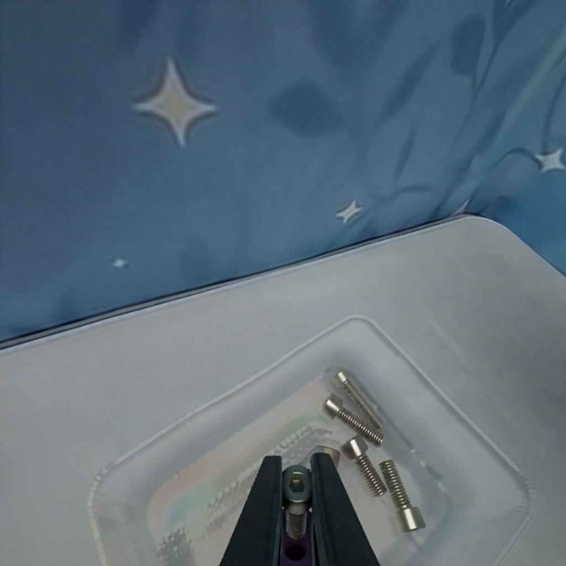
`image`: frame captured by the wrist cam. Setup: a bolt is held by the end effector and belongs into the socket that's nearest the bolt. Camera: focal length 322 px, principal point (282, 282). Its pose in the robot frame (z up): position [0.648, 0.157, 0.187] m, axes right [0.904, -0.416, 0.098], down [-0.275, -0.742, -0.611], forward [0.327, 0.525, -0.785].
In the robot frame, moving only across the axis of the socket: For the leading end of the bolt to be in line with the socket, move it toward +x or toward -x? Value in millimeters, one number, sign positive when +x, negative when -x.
-1
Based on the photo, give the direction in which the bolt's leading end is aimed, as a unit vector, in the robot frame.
[-0.05, -0.36, -0.93]
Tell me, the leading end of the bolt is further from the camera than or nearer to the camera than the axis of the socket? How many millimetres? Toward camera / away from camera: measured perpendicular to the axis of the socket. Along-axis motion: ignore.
Further, 2 mm
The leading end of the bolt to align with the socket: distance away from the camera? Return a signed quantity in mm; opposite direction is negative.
-2
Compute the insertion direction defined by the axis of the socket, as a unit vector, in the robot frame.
[0.00, -0.30, -0.95]
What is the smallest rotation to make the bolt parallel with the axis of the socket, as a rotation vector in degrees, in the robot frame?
[4, -3, 1]
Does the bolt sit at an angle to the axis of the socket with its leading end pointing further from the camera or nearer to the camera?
Nearer
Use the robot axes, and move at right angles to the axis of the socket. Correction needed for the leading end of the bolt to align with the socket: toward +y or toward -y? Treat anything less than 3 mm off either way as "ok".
ok
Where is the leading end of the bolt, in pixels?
(296, 528)
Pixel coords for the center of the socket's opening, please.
(295, 544)
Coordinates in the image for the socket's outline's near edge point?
(295, 560)
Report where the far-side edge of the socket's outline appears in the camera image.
(294, 528)
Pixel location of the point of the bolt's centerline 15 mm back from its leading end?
(296, 504)
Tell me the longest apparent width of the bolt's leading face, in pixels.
23 px
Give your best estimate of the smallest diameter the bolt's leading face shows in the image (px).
19 px
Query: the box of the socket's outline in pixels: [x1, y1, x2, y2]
[282, 528, 308, 560]
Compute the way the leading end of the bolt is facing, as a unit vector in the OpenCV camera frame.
[0.01, 0.85, 0.52]
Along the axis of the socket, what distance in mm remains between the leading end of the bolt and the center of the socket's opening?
Hard to tell when looking along the axis: roughly 0 to 11 mm. A side view would help.
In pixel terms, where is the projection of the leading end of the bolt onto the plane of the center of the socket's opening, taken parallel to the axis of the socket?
(296, 536)
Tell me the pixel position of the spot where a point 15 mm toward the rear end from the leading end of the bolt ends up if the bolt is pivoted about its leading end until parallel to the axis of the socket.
(295, 509)
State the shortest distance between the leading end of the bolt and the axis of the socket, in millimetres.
2 mm
